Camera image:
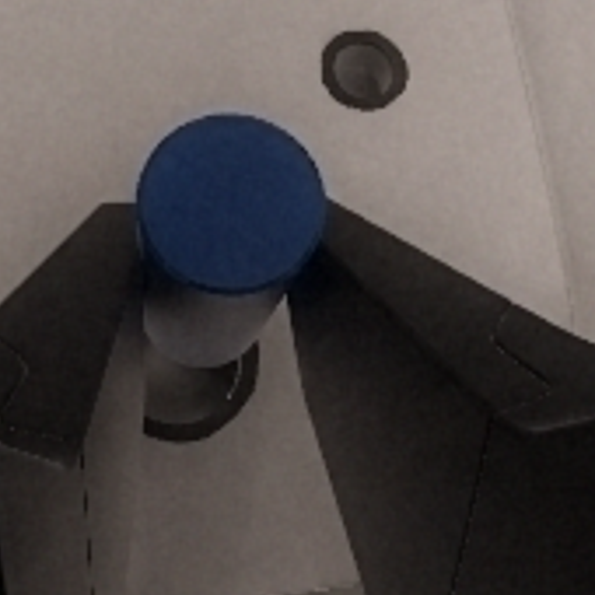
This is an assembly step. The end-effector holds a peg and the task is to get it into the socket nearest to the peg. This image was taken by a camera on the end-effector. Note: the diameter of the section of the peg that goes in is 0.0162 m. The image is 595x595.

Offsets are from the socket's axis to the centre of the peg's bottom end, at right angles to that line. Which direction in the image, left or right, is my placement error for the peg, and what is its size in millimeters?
Right, 3.3 mm
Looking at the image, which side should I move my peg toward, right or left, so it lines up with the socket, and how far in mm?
Left, 3.3 mm
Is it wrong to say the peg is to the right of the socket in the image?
No
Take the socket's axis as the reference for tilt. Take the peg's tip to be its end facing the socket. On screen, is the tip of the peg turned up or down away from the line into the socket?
down
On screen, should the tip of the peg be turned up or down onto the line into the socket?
up
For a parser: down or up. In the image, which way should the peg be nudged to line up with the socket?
down
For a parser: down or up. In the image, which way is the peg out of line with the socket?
up
